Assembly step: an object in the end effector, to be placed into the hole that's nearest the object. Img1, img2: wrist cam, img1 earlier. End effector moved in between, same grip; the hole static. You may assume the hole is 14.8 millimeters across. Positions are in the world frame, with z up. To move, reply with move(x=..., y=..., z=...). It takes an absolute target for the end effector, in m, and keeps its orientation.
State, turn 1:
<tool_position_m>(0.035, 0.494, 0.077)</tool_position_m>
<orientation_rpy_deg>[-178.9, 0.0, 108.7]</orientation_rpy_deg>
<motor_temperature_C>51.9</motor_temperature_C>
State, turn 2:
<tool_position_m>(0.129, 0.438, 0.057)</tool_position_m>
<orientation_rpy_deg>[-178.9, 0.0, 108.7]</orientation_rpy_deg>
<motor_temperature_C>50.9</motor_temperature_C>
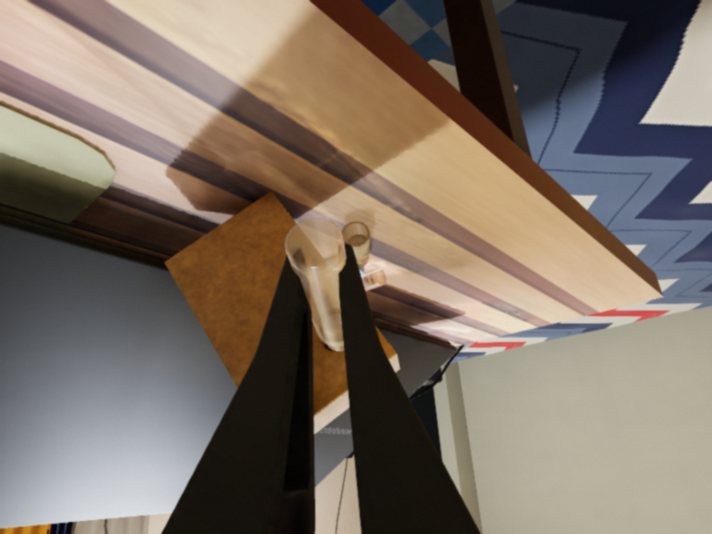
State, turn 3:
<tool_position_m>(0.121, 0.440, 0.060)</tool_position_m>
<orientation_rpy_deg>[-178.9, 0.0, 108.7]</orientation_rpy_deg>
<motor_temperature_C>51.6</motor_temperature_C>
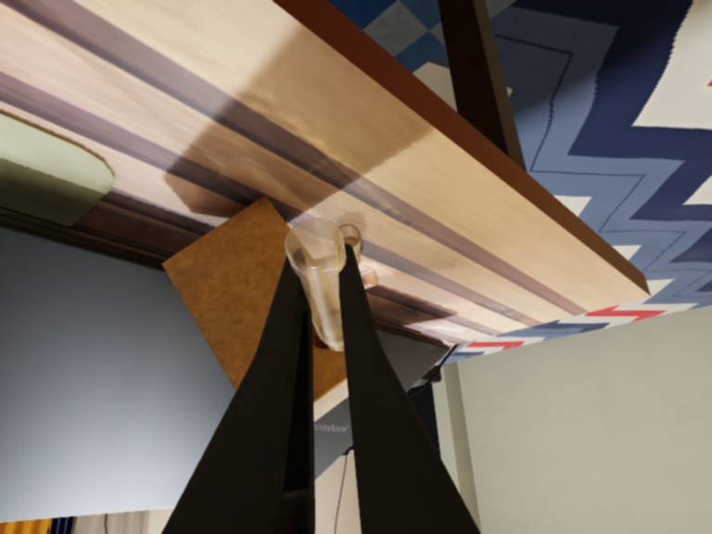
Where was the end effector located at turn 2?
(0.129, 0.438, 0.057)
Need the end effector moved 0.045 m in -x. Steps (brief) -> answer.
Now at (0.121, 0.440, 0.060)
Move by (-0.045, 0.000, 0.000)
x: 0.121 - 0.045 = 0.076
y: 0.440 + 0.000 = 0.440
z: 0.060 + 0.000 = 0.060
Final answer: move(x=0.076, y=0.440, z=0.060)
